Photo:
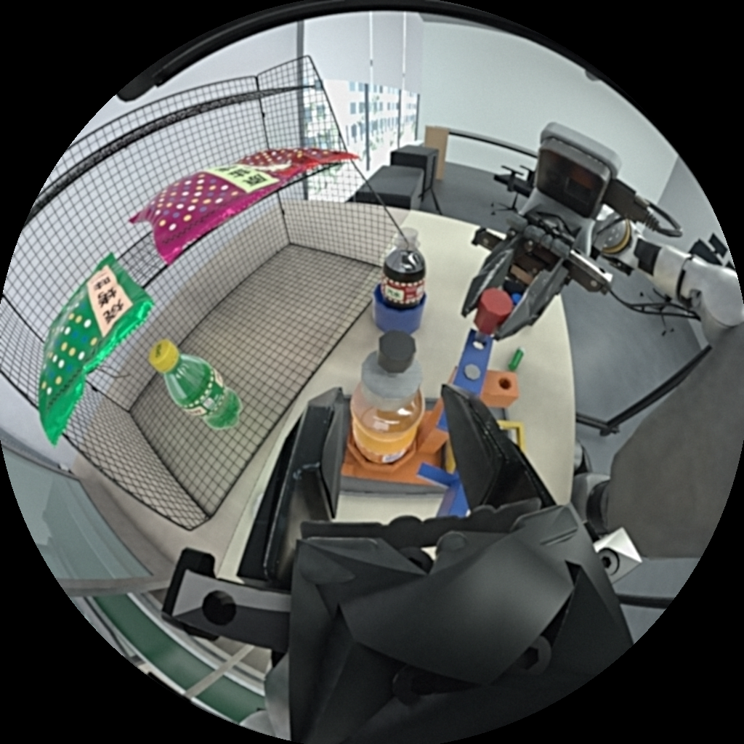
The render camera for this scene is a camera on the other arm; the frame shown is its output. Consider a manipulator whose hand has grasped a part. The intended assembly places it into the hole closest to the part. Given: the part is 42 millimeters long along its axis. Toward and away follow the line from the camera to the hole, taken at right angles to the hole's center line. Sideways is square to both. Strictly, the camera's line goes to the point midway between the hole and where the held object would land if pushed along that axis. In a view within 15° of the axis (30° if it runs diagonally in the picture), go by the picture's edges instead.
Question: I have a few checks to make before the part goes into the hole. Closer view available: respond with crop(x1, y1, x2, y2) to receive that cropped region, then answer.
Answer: crop(440, 260, 540, 360)
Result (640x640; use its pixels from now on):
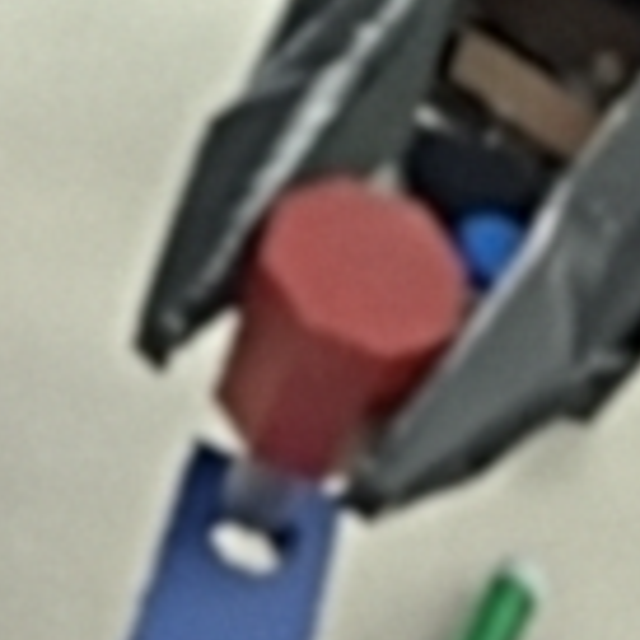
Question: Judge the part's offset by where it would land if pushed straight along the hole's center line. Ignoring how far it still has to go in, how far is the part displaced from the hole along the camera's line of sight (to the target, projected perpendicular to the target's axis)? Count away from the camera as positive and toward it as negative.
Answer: -2 mm
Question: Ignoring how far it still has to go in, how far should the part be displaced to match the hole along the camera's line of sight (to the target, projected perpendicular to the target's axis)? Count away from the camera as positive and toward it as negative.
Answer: +2 mm
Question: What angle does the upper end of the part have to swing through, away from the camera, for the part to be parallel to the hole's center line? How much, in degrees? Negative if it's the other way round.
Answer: 9
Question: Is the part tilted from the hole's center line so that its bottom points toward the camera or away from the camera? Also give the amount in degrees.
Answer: Away, 9°
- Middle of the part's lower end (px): (247, 520)
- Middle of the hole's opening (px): (255, 530)
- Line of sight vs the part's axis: 34°
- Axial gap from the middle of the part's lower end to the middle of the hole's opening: 3 mm
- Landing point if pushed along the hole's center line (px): (239, 536)
